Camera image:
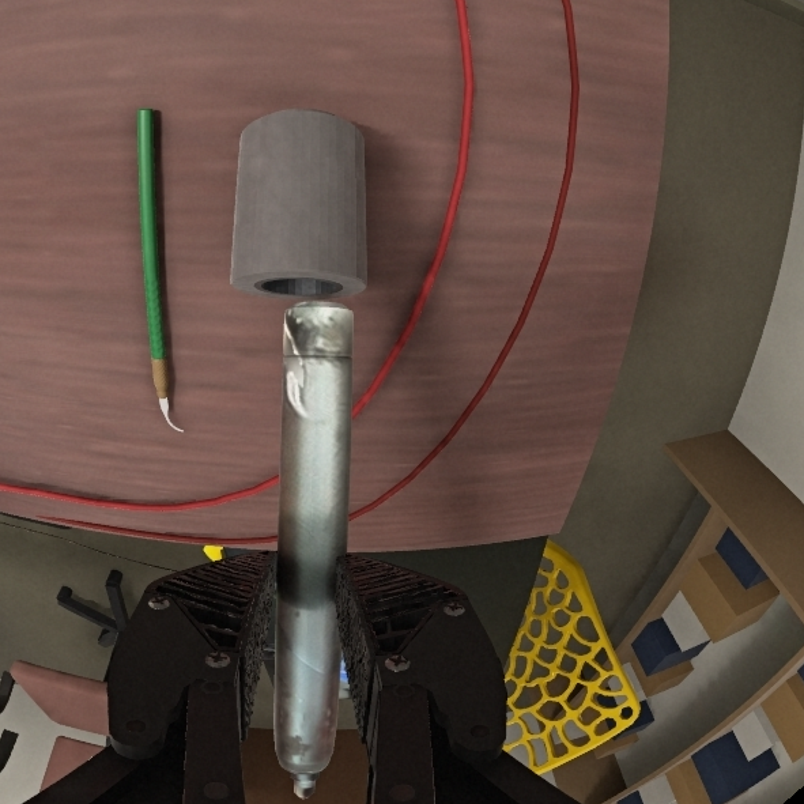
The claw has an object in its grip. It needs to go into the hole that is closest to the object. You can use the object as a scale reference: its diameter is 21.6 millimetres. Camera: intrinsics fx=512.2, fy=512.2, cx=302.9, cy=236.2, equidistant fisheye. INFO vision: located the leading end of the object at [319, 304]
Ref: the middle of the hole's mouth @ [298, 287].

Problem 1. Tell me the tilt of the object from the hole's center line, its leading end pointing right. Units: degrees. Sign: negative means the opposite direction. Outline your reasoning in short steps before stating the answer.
Leading end at [319, 304]
50 mm back along its center line: [315, 463]
If it were straight, that would be at [316, 464]
The difference has a component of 1.2 px left
At about 3.29 px/mm, that's 1.2 / 3.29 = 0.4 mm
Its rear end leans asin(0.4 / 50) = 0° that way
So: 0
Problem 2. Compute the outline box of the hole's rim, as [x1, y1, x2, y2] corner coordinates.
[261, 278, 336, 294]
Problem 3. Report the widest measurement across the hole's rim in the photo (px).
75
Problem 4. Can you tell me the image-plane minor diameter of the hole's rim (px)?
16
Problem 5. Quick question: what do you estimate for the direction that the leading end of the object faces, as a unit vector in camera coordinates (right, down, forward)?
[0.03, -0.96, 0.27]
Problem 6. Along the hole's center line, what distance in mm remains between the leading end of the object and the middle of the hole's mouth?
4.2 mm
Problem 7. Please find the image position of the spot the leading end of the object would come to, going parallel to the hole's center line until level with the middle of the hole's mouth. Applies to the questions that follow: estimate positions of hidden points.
[319, 291]
